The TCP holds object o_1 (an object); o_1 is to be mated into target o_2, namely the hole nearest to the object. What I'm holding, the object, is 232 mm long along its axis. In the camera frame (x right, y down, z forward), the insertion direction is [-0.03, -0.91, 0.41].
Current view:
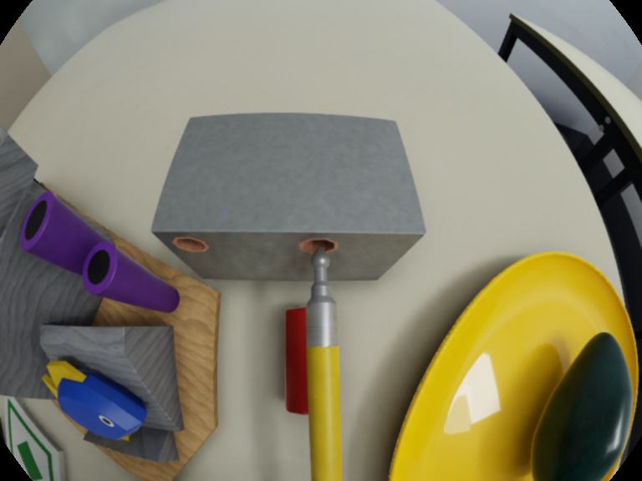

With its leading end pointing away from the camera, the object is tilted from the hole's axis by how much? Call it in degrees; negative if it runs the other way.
-3
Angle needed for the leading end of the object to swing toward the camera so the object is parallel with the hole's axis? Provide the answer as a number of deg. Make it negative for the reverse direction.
-3
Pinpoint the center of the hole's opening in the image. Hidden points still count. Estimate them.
(318, 246)
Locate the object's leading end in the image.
(319, 247)
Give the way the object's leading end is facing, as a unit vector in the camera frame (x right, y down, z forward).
[-0.03, -0.93, 0.36]
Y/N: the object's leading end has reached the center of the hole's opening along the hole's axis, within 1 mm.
yes
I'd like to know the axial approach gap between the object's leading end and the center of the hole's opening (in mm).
0.6 mm
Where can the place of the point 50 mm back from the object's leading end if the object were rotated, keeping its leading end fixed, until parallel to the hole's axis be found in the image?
(325, 413)
